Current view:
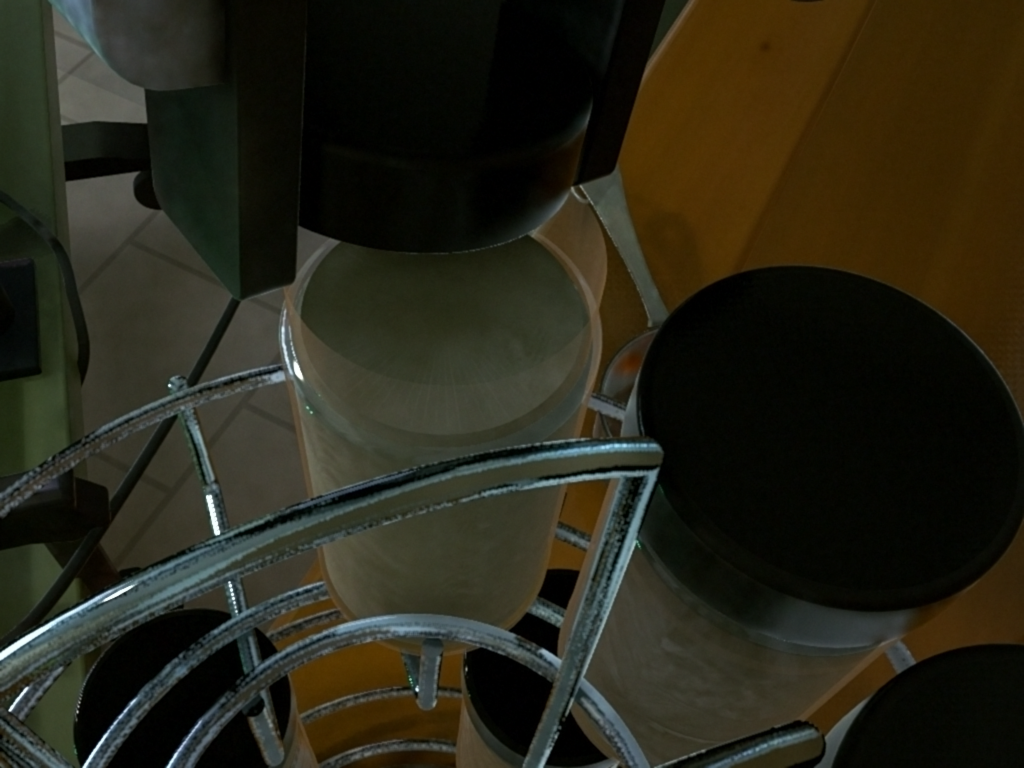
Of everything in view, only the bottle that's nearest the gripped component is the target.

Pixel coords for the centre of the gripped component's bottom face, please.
[399, 142]
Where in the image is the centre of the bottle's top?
[442, 313]
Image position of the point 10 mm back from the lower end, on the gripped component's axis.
[407, 71]
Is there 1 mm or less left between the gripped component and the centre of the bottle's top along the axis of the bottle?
no
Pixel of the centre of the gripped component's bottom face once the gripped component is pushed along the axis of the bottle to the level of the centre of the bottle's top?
[401, 231]
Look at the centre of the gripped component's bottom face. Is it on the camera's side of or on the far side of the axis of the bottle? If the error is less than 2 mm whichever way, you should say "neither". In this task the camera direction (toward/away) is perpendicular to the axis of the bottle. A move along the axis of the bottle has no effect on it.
far side
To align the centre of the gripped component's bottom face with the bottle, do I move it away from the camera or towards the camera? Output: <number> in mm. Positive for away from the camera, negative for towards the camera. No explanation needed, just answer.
-14.2
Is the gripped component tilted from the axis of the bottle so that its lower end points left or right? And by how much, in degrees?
left, 7°
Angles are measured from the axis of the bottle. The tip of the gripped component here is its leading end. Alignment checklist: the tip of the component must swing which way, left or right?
right
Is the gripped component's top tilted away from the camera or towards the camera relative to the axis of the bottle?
away
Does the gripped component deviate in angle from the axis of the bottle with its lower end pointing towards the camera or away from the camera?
towards
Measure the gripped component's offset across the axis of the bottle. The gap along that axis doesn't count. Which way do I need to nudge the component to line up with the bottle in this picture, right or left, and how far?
Right, 5.7 mm
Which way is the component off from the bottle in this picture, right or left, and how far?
Left, 5.7 mm
